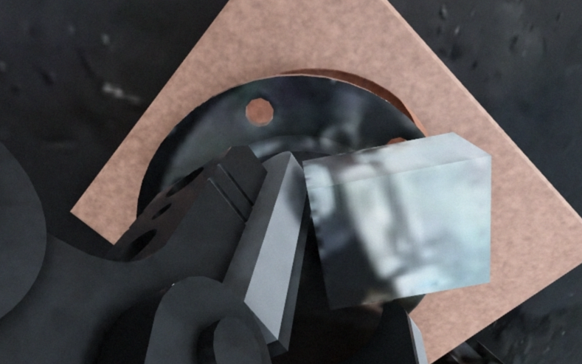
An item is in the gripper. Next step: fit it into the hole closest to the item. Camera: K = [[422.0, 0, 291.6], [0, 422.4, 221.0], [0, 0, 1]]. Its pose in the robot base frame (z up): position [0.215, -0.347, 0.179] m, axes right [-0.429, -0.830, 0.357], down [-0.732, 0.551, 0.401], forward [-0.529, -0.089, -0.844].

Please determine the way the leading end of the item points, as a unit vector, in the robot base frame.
[-0.16, -0.29, -0.94]

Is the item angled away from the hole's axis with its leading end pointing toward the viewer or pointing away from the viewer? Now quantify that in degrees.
0°

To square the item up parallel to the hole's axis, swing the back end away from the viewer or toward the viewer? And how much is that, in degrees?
0°

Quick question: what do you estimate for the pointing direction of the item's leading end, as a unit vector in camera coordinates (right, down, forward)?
[-0.03, -0.42, 0.91]

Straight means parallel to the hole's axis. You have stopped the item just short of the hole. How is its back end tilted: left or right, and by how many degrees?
Right, 6°

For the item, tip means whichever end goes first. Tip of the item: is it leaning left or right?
Left.

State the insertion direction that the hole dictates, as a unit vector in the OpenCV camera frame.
[0.08, -0.41, 0.91]

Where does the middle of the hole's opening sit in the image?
(312, 200)

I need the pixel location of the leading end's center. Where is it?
(295, 231)

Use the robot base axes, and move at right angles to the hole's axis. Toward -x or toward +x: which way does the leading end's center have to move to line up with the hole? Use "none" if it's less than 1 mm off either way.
-x

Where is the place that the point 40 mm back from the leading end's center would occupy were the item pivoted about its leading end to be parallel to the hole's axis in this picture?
(275, 349)

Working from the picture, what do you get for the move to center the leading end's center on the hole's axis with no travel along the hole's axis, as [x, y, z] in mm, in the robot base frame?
[-4.2, -1.0, 1.4]

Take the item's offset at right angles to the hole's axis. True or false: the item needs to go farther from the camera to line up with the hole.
True

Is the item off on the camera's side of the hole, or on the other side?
the camera's side

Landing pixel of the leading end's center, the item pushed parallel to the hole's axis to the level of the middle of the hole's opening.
(302, 189)

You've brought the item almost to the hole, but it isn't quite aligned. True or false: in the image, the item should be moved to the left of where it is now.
False

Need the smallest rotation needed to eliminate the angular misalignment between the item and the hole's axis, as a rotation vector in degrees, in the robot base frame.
[-5, 3, 0]
